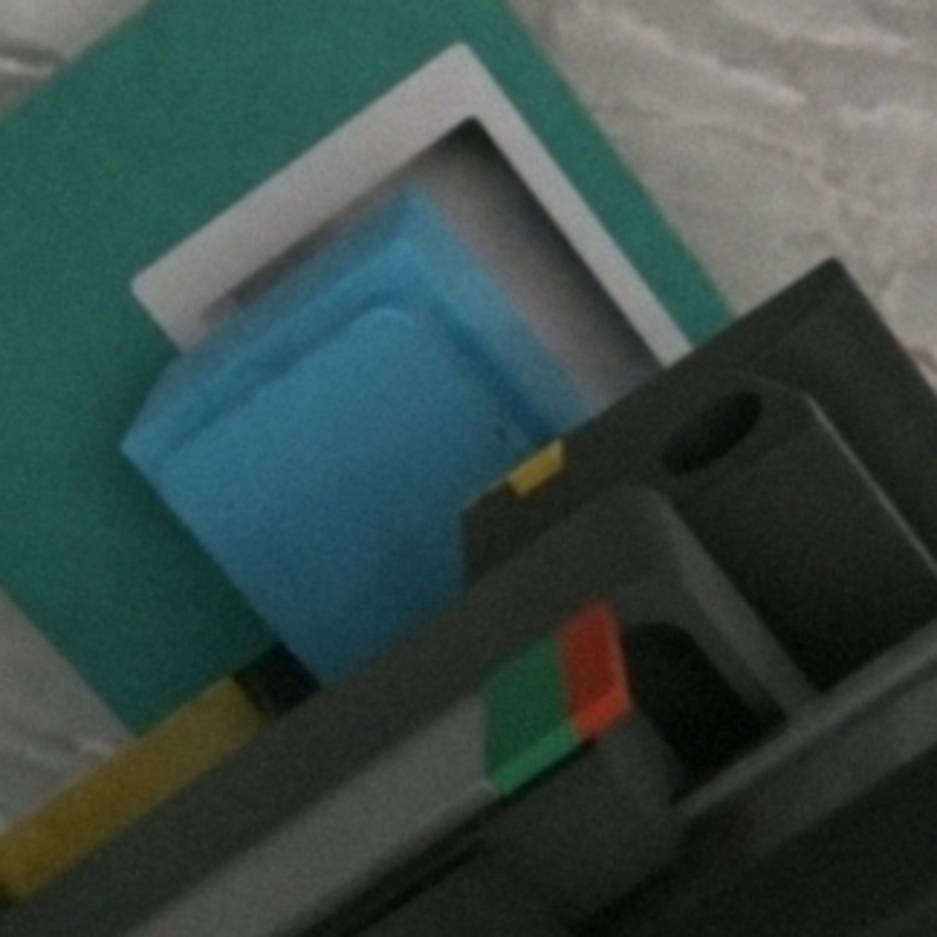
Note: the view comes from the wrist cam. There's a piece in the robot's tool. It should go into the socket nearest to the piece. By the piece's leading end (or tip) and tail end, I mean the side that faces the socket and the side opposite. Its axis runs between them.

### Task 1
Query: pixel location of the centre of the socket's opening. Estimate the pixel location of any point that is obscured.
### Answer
(527, 460)
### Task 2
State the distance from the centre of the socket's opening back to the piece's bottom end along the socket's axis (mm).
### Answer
5.7 mm
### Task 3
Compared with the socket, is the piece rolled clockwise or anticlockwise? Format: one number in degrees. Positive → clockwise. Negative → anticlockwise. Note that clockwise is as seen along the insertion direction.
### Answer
-1
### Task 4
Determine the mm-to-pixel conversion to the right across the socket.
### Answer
9.6
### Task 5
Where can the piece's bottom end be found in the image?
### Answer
(484, 517)
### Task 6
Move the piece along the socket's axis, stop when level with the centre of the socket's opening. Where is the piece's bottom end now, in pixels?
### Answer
(480, 493)
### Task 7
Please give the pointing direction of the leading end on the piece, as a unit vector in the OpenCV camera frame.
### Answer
[0.00, -0.18, 0.98]
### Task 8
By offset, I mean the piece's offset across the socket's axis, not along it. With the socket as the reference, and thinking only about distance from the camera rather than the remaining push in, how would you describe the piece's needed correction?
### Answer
Closer to the camera
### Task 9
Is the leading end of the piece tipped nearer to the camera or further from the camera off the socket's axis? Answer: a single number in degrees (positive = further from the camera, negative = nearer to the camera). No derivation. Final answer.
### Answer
1
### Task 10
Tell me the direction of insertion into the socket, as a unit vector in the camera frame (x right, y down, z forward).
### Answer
[-0.08, -0.19, 0.98]
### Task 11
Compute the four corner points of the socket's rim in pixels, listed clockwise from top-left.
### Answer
(195, 314), (473, 112), (837, 596), (576, 778)
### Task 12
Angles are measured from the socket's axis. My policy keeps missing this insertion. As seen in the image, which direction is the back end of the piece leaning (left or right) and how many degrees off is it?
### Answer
Left, 4 degrees
